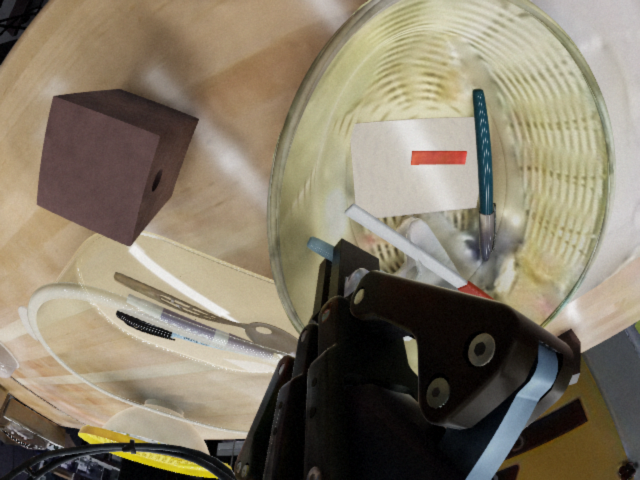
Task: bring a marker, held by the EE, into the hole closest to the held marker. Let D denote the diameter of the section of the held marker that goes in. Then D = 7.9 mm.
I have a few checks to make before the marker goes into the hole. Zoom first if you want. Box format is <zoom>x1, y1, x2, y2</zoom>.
<zoom>100, 70, 350, 320</zoom>
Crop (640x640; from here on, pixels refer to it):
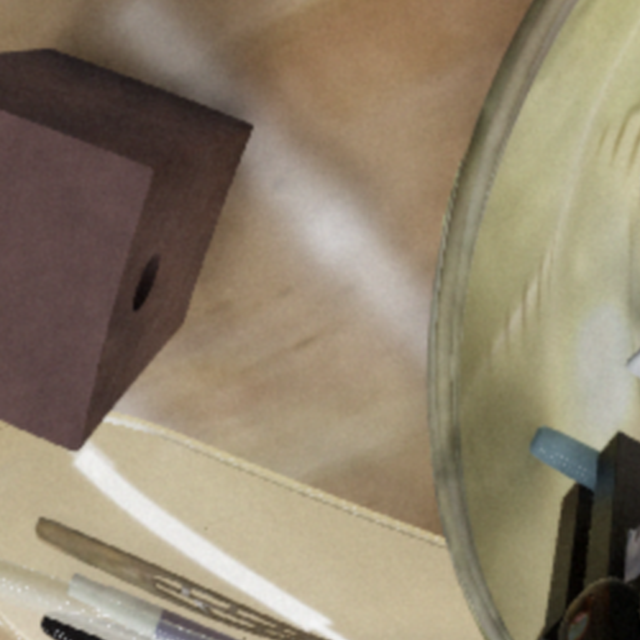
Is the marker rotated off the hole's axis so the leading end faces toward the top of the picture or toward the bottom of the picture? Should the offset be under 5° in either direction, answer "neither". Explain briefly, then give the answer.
Leading end at (533, 436)
10 mm back along its center line: (581, 463)
If it were straight, that would be at (582, 456)
The difference has a component of 6.6 px toward the bottom of the picture
At about 5.57 px/mm, that's 6.6 / 5.57 = 1.2 mm
Its back end leans asin(1.2 / 10) = 7° that way, so its leading end points toward the top of the picture
=> Up
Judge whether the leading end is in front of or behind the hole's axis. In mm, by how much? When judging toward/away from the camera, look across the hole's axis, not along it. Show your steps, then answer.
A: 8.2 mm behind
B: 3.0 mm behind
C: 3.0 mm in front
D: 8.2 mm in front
Leading end at (533, 436), hole at (146, 281)
Gap along the axis ≈ 71.4 mm
Pushed straight in, it lands at (150, 283)
Its miss has a component of 3.9 px away from the viewer
Scale that way ≈ 1.31 px/mm
Offset = 3.9 / 1.31 = 3.0 mm
=> B
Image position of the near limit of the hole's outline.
(140, 279)
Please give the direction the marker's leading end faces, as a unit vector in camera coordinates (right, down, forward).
[-0.86, -0.47, -0.20]
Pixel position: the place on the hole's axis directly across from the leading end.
(537, 438)
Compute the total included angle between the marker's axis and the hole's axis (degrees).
9
